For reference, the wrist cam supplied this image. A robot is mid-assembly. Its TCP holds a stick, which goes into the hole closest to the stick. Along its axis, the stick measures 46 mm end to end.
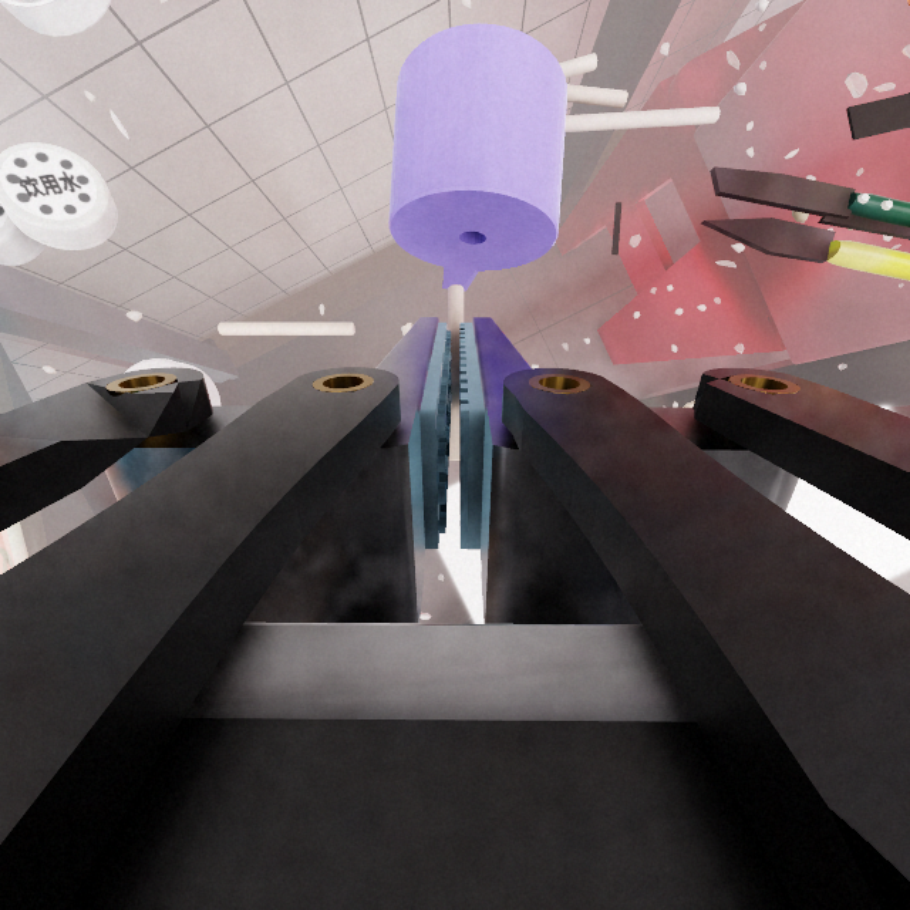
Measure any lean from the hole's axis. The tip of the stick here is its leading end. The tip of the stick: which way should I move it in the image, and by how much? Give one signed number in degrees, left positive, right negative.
-3.3°

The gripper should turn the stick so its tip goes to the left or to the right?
So the tip goes to the right.

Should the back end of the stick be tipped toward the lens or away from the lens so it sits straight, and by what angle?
Away from the lens, 1.6°

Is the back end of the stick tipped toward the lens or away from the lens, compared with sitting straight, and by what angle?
Toward the lens, 1.6°

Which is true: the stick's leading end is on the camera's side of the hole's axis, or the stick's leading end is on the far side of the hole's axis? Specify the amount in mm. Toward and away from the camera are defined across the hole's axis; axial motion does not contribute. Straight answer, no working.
far side, 3.8 mm

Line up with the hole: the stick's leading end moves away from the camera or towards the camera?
towards
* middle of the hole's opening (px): (472, 238)
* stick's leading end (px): (456, 286)
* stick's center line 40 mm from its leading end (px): (455, 437)
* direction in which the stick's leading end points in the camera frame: [0.00, -1.00, 0.01]
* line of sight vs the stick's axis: 68.6°
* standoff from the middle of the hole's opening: 11.2 mm
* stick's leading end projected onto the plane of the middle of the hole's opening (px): (458, 244)
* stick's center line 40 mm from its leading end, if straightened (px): (446, 437)
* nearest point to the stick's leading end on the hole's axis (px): (470, 282)
